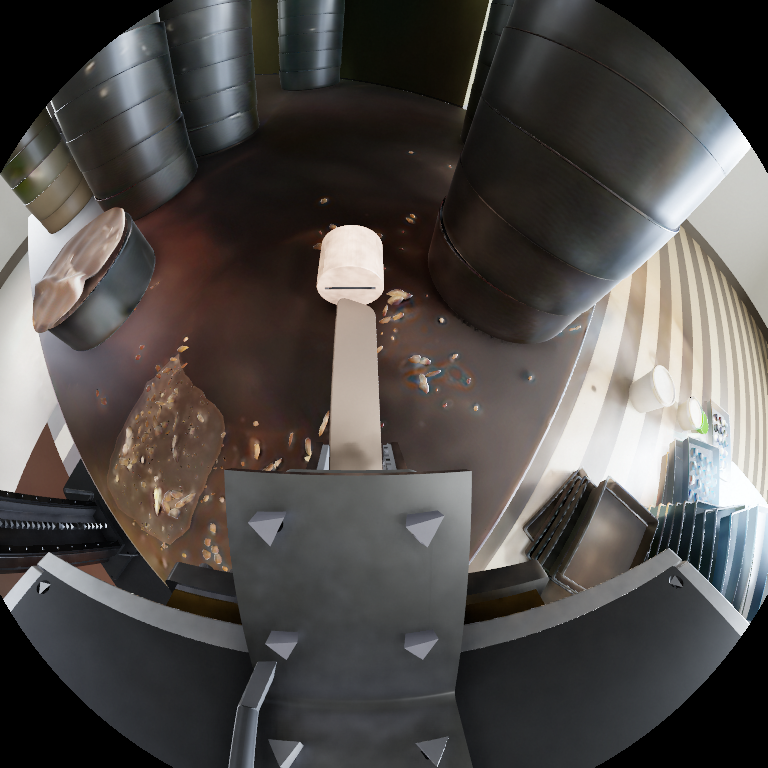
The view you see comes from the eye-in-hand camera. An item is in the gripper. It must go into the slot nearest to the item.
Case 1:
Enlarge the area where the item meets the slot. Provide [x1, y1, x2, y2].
[230, 230, 440, 440]
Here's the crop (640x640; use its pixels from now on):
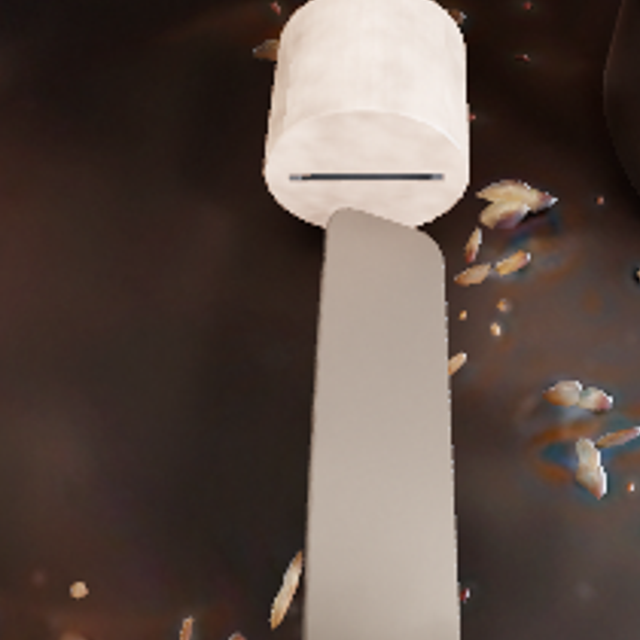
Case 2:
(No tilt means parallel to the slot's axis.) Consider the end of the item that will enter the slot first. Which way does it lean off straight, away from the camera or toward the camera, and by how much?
Away from the camera, 6.8°
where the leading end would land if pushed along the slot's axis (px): (387, 184)
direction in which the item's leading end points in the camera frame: [-0.04, -0.89, 0.45]
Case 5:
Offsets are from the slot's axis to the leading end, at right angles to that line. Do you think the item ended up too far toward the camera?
No
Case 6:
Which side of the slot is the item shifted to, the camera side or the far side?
The far side, 2.6 mm.
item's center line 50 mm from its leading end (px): (384, 415)
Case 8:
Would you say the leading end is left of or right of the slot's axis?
right
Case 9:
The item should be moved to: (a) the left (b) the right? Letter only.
a
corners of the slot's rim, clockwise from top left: (300, 174), (431, 174), (431, 180), (301, 180)
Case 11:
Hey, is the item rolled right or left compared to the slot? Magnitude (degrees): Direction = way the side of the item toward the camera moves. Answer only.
right, 27.2°
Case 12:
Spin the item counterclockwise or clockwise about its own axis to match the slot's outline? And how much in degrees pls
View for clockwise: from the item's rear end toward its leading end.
counterclockwise, 27.2°
